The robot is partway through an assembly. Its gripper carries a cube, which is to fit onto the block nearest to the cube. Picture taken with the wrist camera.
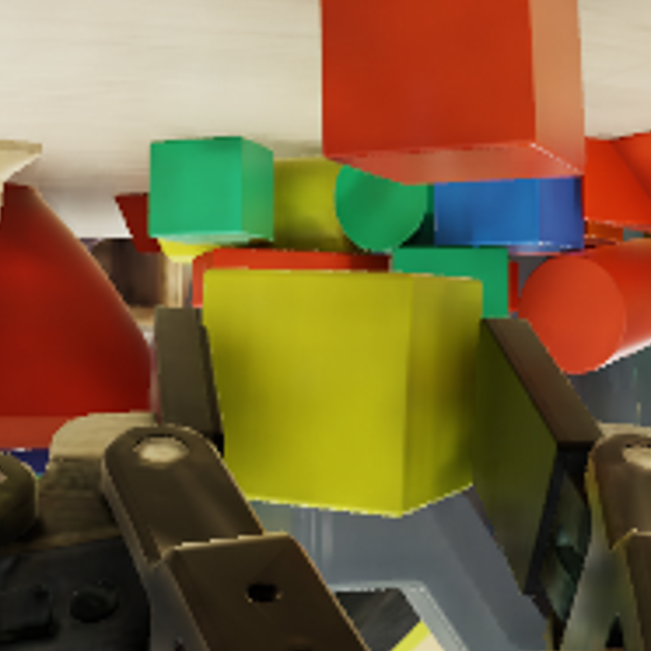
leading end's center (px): (349, 273)
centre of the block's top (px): (461, 167)
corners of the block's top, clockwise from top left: (319, 159), (535, 145), (588, 176), (401, 185)
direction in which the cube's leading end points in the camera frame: [0.03, -1.00, -0.02]
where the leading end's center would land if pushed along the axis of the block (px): (349, 163)
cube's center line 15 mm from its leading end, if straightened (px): (349, 386)

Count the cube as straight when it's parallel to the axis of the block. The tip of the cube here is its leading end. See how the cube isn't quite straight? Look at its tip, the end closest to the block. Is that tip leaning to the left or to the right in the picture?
Right

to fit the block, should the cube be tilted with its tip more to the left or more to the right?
left

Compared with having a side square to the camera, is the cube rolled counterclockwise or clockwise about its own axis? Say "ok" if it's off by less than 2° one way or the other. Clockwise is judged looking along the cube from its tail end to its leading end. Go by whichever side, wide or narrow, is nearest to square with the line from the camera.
counterclockwise

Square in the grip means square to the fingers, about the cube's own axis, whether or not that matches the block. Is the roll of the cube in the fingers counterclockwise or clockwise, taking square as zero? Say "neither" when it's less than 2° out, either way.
counterclockwise

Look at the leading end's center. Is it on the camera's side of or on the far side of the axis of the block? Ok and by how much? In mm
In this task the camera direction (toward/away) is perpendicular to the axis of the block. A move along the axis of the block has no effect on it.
Can't tell exactly from this view: probably between 8 mm to the camera's side and 6 mm to the far side. A closer look or another angle would help.

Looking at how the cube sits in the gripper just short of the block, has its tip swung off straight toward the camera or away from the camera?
Its tip has swung 2° toward the camera.

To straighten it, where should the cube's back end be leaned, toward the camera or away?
It should be leaned toward the camera.
